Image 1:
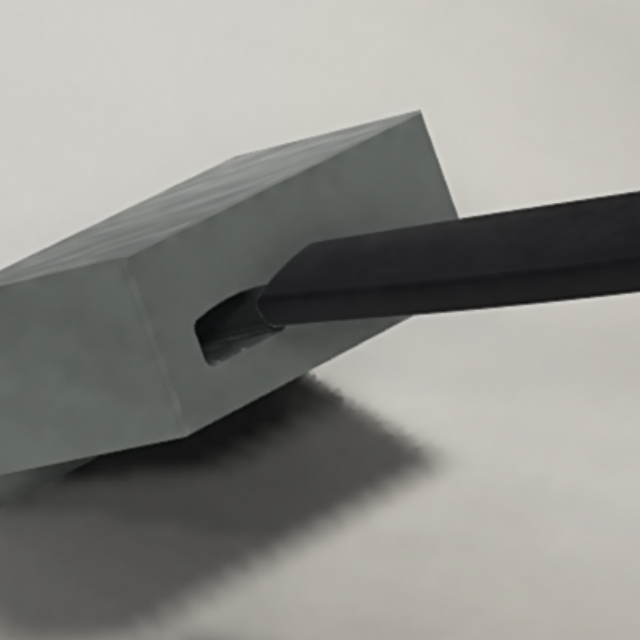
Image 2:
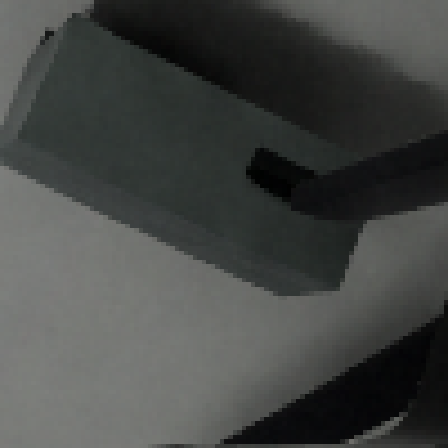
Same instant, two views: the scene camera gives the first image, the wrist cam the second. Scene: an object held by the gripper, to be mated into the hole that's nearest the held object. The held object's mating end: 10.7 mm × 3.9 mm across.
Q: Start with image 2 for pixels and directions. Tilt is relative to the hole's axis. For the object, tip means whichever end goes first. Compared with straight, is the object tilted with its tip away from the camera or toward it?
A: It's tilted with its tip toward the camera.
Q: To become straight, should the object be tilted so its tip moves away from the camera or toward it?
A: It should be tilted so its tip moves away from the camera.
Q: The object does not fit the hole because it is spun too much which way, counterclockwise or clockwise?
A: counterclockwise
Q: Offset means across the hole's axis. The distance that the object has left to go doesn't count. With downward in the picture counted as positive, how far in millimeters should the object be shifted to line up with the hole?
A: -3.9 mm
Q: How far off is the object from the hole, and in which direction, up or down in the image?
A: 3.9 mm down
